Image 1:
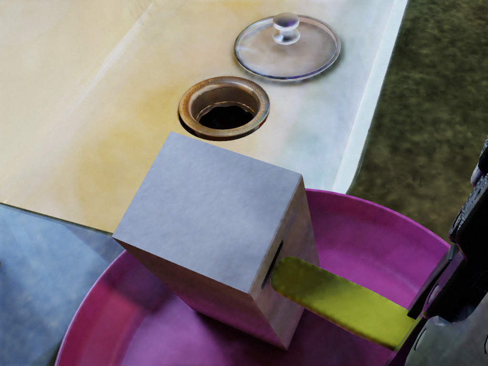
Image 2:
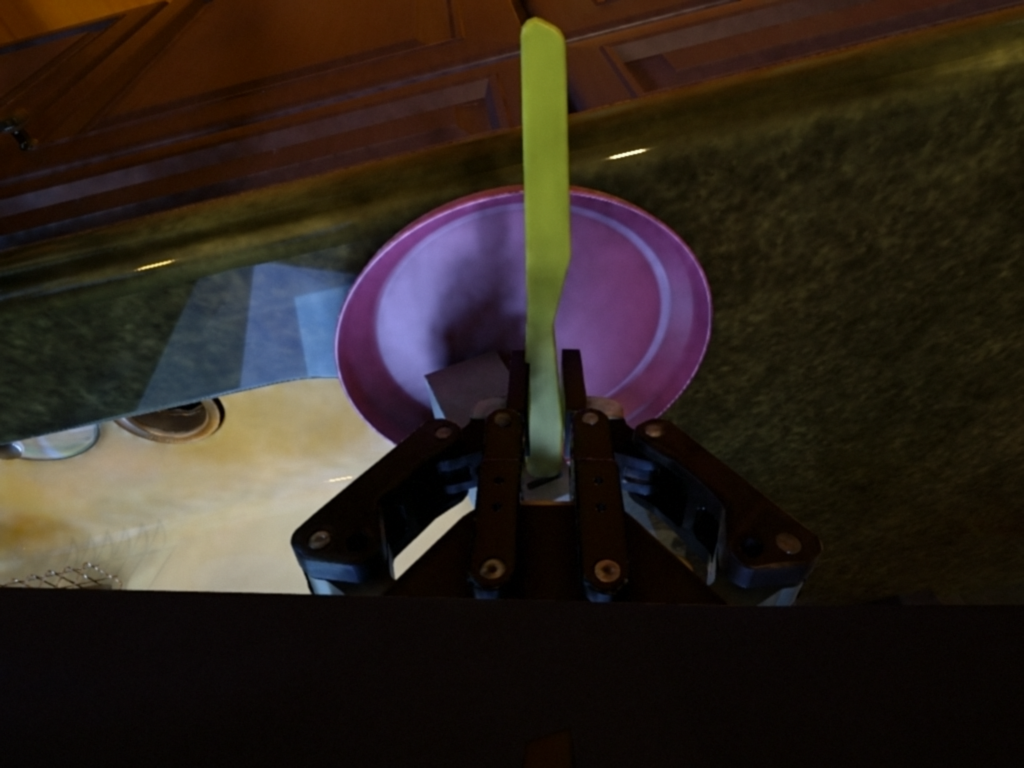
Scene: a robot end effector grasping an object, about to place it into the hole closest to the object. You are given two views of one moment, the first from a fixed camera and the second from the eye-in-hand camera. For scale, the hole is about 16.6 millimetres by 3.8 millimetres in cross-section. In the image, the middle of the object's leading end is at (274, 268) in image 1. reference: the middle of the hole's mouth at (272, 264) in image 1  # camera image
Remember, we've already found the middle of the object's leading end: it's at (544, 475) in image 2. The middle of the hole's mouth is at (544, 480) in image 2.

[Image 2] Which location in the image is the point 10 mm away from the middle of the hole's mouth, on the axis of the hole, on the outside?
(544, 466)

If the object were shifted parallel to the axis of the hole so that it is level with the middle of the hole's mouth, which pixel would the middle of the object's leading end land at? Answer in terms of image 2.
(544, 476)

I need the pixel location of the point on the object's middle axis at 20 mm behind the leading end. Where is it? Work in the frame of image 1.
(334, 298)

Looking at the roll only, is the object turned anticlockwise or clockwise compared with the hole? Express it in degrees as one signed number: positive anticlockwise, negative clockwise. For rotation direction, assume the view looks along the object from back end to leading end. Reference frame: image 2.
-24

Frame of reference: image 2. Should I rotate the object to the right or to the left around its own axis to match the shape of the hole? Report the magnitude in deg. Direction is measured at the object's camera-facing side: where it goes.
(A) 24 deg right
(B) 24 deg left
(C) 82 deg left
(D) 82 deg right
A

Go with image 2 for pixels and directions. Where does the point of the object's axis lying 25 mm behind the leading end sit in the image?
(543, 434)

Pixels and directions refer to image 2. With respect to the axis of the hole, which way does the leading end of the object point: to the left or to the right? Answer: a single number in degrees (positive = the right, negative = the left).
-1

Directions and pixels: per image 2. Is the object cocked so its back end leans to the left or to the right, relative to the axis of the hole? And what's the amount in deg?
right, 1 deg

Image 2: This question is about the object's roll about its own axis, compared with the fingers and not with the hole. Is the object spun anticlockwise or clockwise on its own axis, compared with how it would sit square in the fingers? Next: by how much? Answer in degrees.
anticlockwise, 1 deg

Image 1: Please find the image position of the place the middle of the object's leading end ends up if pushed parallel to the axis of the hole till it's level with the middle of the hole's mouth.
(272, 267)

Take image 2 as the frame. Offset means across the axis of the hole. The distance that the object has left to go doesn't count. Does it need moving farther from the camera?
No.

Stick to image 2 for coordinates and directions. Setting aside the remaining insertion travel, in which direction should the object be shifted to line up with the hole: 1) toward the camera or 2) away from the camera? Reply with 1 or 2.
1

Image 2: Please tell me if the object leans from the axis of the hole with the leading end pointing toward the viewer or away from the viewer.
toward

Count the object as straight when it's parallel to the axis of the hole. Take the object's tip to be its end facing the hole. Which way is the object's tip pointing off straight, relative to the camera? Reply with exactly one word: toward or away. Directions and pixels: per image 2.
toward
